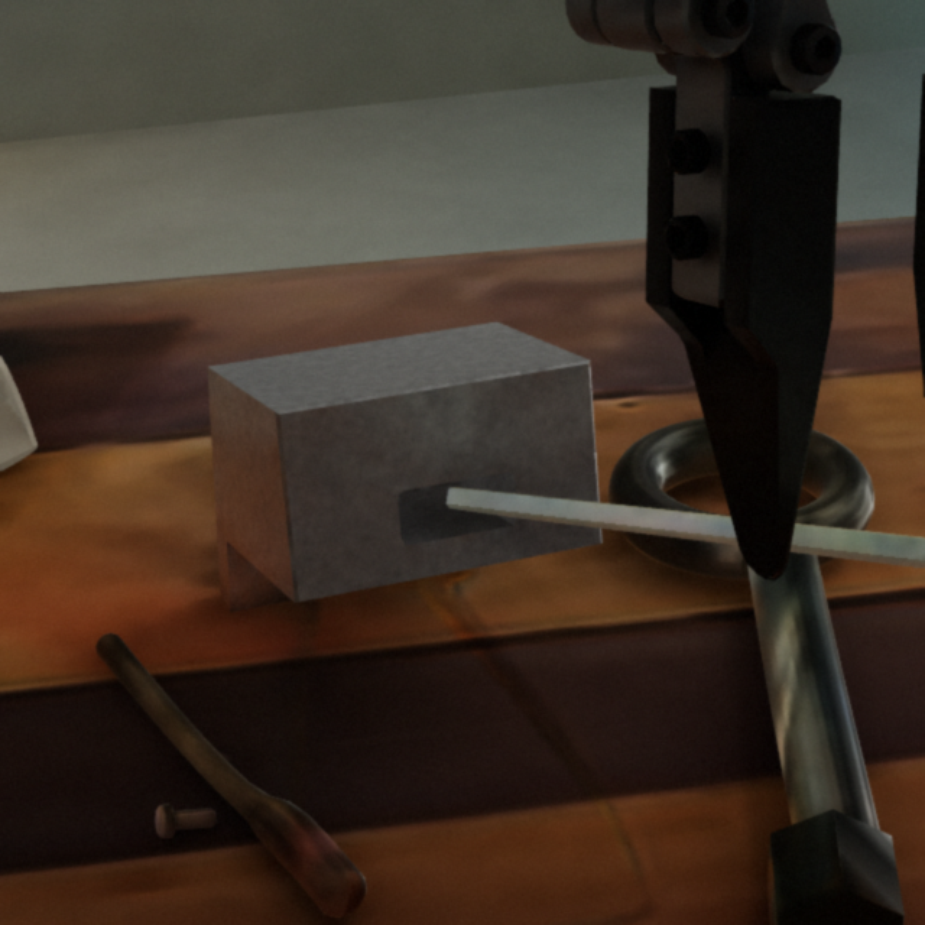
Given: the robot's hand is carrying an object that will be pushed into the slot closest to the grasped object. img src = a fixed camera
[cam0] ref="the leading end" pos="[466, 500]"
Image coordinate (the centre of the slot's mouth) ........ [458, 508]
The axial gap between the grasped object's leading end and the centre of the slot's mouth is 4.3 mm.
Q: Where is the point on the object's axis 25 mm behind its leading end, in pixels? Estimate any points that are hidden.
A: [554, 510]
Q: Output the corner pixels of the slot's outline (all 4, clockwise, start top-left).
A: [397, 492], [514, 471], [518, 524], [401, 546]
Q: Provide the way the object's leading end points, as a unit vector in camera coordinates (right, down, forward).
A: [-0.53, -0.05, 0.84]
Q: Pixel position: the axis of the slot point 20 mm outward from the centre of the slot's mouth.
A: [504, 537]
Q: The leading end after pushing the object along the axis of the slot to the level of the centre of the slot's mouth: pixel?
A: [457, 494]
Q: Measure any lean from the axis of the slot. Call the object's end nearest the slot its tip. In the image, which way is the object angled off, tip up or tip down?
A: Tip down
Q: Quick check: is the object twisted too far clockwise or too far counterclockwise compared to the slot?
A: clockwise
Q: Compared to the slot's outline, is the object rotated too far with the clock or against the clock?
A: with
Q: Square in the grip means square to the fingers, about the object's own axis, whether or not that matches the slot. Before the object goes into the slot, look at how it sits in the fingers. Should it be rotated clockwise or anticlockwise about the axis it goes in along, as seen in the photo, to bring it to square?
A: It should be rotated anticlockwise.
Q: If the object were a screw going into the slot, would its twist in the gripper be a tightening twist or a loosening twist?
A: It would be a tightening twist of 16 degrees.
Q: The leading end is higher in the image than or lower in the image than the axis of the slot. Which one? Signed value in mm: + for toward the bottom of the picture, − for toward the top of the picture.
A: -2.4
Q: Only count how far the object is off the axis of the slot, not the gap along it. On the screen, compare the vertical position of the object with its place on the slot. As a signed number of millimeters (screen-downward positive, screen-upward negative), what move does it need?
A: +2.4 mm
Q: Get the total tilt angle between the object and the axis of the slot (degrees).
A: 14
